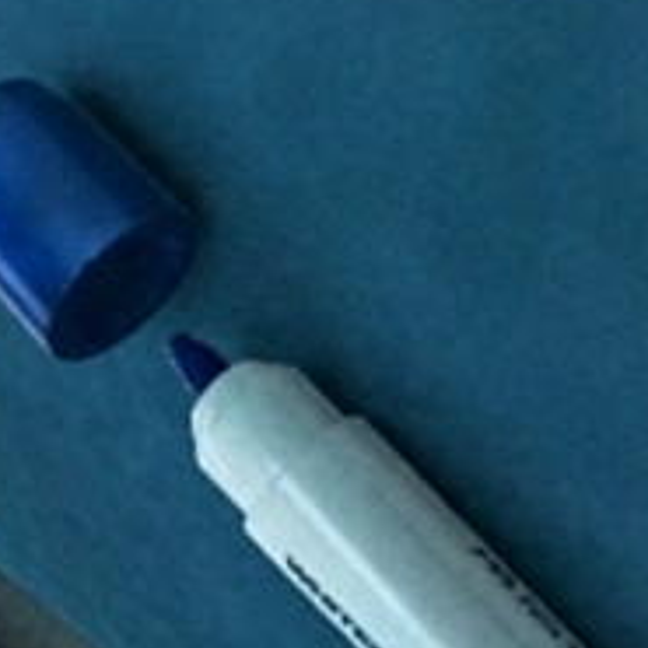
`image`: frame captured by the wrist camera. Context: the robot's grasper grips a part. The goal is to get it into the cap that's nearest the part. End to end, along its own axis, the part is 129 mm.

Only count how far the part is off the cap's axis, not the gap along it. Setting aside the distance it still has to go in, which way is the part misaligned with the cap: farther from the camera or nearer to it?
Farther
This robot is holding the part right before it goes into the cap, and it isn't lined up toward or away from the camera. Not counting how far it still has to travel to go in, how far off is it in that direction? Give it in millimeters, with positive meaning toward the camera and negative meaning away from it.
-2 mm
